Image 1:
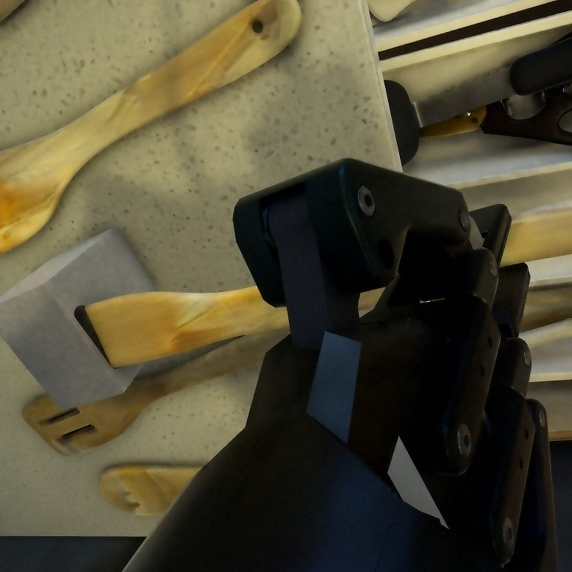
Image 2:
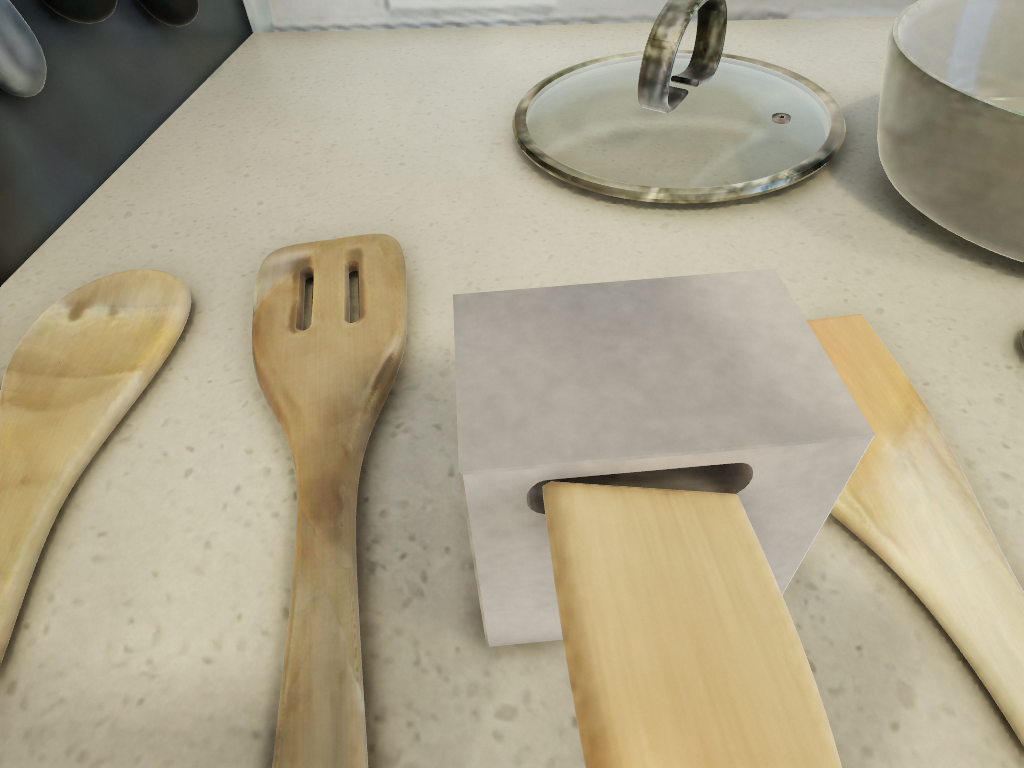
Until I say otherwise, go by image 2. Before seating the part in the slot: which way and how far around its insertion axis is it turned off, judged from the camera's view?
clockwise 13°

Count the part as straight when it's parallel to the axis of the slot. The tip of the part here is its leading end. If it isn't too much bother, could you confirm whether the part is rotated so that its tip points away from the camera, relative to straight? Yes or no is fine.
Yes

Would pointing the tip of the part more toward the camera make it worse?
No

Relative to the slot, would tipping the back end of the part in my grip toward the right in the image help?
No

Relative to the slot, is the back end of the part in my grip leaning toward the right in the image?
Yes

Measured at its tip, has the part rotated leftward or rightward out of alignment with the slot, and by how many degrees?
Leftward, 2°
